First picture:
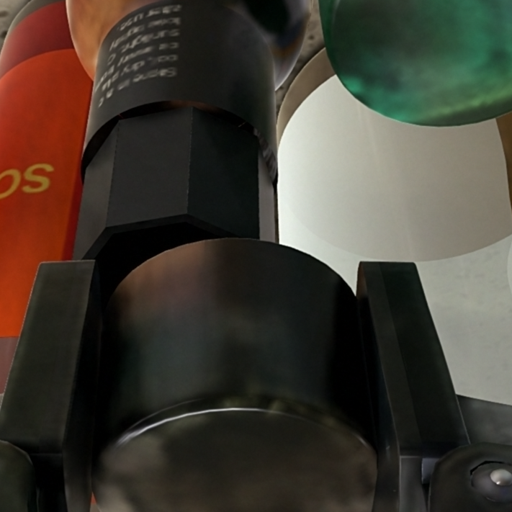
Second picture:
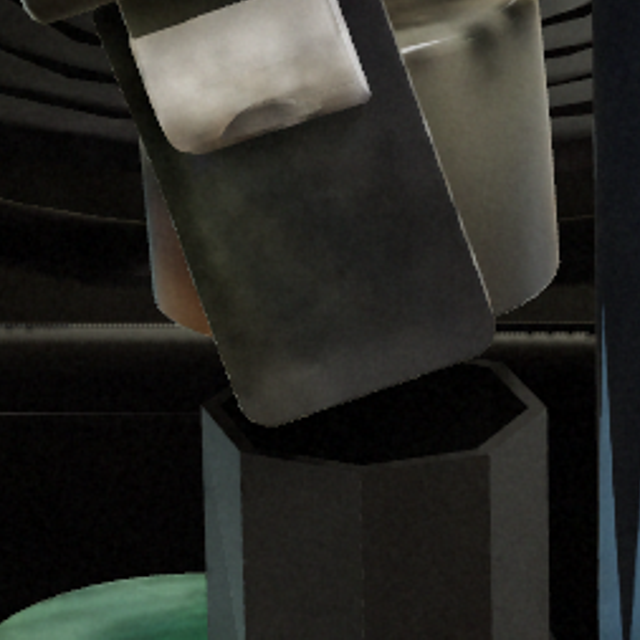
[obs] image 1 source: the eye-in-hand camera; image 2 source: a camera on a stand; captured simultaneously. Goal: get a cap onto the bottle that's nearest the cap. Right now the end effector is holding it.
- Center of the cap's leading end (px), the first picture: (232, 330)
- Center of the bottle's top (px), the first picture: (173, 286)
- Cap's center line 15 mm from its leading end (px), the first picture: (234, 425)
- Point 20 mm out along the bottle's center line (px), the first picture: (166, 409)
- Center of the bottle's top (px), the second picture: (371, 406)
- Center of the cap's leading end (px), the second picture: (357, 282)
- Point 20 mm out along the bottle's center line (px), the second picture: (366, 177)
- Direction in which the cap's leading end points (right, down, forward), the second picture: [0.06, 0.95, 0.31]
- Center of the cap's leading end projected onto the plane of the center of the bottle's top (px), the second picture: (359, 371)
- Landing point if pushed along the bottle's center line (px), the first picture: (232, 284)

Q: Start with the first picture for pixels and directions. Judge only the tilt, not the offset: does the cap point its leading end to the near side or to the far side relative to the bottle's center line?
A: Far side

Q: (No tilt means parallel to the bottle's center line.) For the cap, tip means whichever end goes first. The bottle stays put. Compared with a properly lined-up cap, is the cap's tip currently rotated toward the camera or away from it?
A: The tip is rotated 3° away from the camera.

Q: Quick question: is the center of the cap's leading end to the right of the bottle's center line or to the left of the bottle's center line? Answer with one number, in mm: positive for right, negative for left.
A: 8.0

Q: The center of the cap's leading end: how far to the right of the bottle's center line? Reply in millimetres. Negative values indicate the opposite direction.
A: 8.0

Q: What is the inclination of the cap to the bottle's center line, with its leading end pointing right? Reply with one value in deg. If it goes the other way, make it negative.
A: -1

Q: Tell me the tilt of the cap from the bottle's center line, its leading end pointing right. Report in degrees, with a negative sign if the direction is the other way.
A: -1

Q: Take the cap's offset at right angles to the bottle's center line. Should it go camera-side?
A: No.

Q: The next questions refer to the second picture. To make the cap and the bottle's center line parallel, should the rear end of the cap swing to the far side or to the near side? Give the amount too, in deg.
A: 1° to the near side
